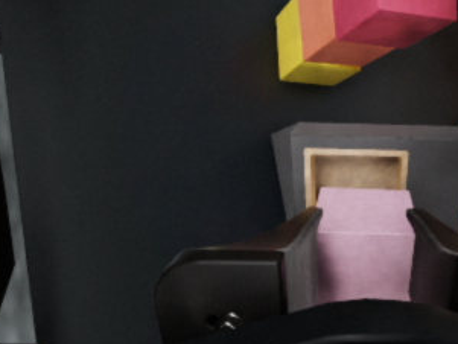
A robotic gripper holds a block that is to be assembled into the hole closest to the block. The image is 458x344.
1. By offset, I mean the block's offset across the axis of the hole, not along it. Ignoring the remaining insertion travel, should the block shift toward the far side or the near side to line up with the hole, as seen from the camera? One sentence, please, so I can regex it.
It should shift toward the near side.
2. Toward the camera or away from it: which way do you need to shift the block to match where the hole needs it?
Toward
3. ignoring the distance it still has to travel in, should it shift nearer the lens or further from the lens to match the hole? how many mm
nearer the lens, 6.2 mm
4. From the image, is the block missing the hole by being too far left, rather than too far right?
No
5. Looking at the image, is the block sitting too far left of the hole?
No
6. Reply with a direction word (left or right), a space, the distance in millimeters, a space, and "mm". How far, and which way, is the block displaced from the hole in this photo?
right 3.7 mm
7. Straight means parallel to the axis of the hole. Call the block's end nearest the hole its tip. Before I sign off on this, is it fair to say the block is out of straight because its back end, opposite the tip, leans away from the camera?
Yes
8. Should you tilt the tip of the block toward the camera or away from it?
away
